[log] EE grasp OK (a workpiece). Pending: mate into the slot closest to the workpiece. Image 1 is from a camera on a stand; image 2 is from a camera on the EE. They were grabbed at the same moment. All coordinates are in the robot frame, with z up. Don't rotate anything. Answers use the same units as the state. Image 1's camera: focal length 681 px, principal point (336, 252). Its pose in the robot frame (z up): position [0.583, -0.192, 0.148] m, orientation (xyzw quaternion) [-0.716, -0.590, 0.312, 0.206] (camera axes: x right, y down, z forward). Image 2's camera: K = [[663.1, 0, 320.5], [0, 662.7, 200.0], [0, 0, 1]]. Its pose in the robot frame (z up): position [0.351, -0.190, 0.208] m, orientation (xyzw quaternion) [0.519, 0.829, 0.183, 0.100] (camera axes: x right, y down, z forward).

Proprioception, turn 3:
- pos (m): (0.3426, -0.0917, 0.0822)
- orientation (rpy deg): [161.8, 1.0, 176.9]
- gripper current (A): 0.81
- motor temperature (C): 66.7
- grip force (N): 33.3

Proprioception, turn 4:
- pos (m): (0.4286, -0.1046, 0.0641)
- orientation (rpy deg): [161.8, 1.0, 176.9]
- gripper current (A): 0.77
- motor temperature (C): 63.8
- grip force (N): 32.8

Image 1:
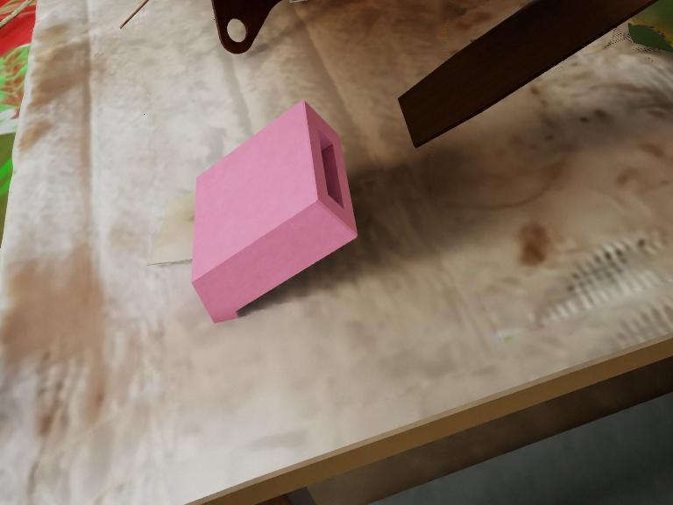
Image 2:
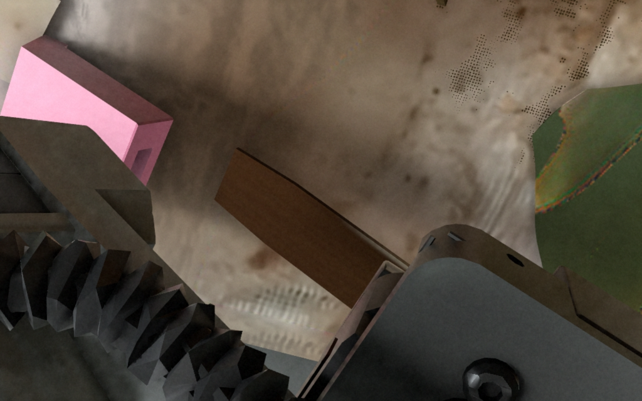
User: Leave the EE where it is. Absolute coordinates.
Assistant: (0.4286, -0.1046, 0.0641)
